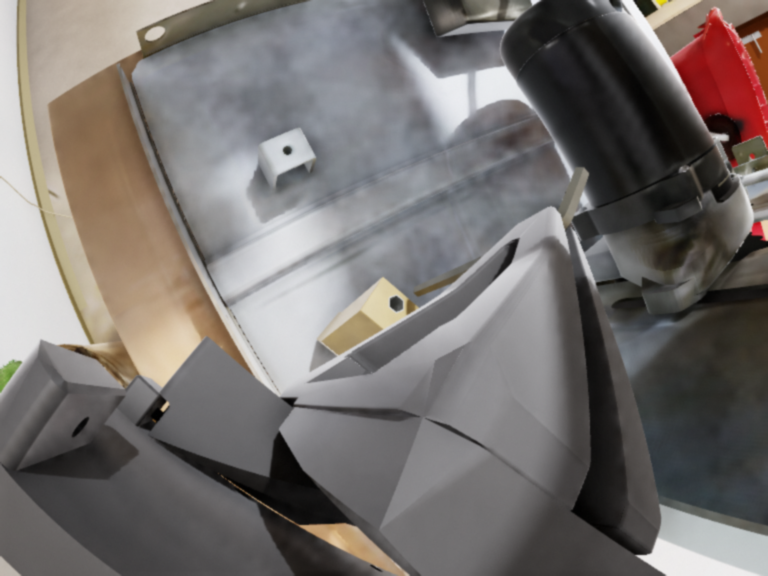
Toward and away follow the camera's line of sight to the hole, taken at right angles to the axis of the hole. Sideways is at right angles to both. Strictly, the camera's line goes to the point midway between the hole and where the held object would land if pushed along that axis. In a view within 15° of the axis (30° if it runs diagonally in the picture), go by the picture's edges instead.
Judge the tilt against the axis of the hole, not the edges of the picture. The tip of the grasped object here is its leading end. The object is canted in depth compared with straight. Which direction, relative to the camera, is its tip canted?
Away from the camera

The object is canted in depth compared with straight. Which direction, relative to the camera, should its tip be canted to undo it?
Toward the camera

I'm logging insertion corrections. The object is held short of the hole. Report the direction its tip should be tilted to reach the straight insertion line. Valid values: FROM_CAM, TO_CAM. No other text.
TO_CAM

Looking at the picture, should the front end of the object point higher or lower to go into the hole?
lower

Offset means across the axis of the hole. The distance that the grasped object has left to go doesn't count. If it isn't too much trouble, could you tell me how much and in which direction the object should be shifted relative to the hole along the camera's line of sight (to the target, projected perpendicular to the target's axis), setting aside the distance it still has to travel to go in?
8 mm toward the camera
